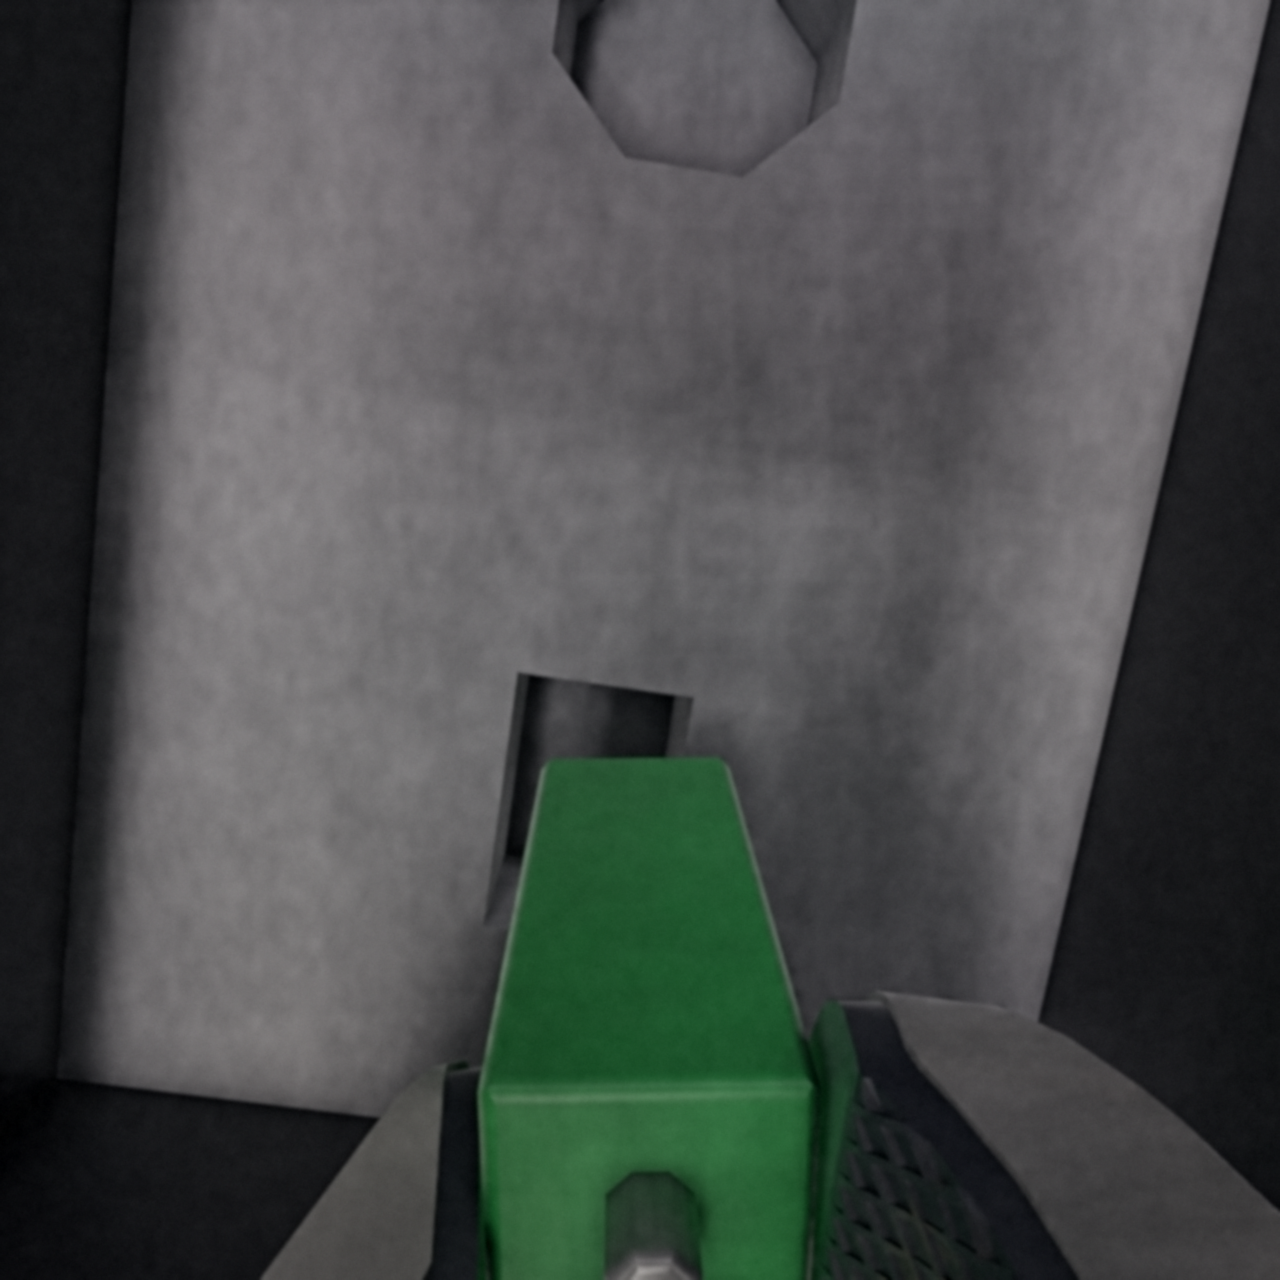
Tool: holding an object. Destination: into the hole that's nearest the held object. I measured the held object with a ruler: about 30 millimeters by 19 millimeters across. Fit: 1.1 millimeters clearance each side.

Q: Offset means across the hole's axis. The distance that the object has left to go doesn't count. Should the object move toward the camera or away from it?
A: toward
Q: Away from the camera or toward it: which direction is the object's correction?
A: Toward the camera.
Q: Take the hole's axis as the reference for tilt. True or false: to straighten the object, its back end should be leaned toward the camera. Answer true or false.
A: true
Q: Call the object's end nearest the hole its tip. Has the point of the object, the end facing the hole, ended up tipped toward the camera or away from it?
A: Toward the camera
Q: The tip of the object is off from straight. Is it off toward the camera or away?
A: toward
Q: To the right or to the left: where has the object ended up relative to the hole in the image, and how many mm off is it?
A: To the right, 5.7 mm
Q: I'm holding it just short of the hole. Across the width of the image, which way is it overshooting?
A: To the right.
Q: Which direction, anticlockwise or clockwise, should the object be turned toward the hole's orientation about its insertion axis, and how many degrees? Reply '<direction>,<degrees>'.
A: clockwise,9
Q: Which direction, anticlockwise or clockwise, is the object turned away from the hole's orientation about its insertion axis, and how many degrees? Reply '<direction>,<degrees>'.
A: anticlockwise,9
